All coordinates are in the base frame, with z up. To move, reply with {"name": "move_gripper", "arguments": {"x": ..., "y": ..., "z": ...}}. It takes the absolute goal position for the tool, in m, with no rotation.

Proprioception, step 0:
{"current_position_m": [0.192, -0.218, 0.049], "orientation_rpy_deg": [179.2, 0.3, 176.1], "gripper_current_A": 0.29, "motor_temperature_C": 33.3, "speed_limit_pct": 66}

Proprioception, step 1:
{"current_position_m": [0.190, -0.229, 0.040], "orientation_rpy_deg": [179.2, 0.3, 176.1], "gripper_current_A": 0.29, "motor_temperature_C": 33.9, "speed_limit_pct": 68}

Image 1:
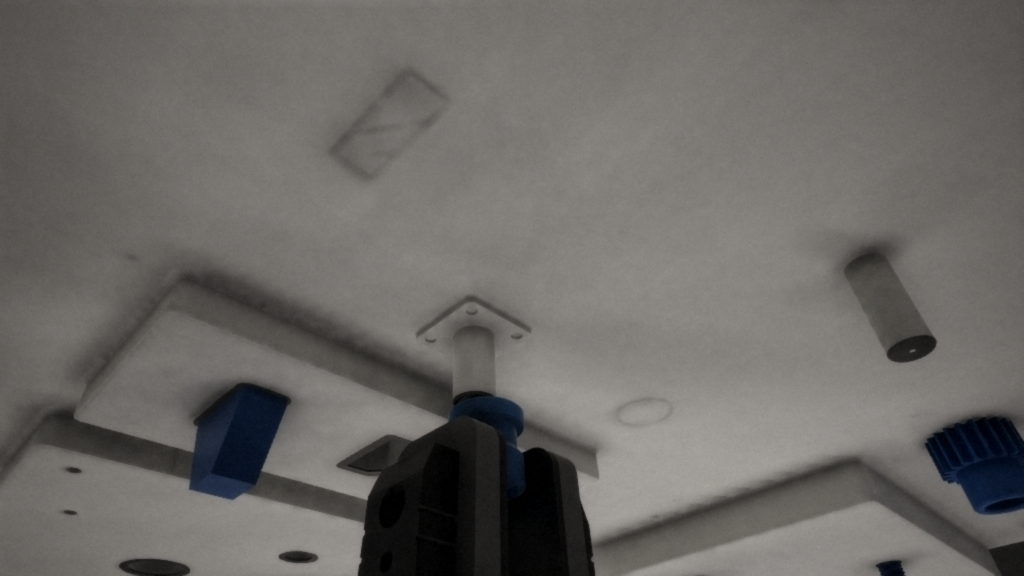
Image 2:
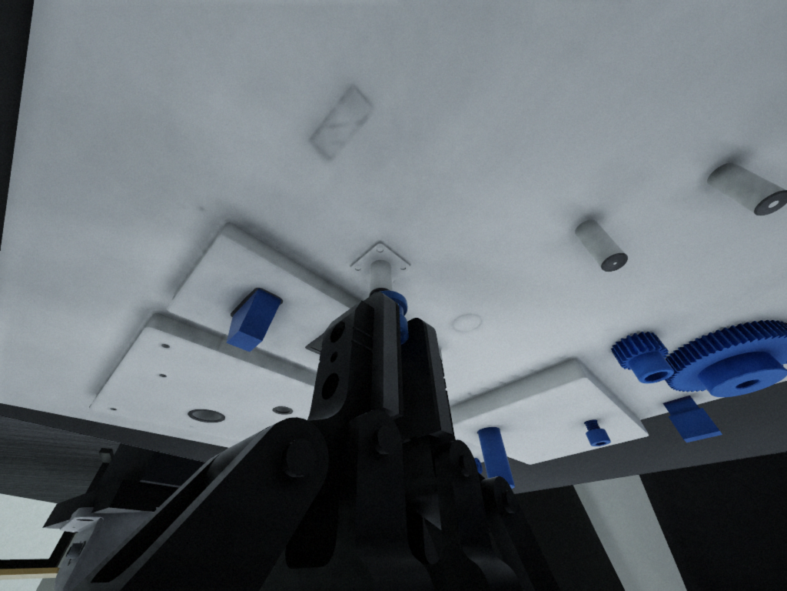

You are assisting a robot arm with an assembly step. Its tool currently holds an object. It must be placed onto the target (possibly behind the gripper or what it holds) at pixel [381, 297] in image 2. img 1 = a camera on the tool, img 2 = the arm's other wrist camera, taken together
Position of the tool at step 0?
[0.192, -0.218, 0.049]

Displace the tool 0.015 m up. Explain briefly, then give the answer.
Now at [0.190, -0.229, 0.040]
Move by [0.000, 0.000, 0.015]
x: 0.190 + 0.000 = 0.190
y: -0.229 + 0.000 = -0.229
z: 0.040 + 0.015 = 0.055
Answer: {"name": "move_gripper", "arguments": {"x": 0.190, "y": -0.229, "z": 0.055}}

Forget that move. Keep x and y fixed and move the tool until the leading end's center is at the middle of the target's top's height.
{"name": "move_gripper", "arguments": {"x": 0.190, "y": -0.229, "z": 0.040}}

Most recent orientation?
[179.2, 0.3, 176.1]
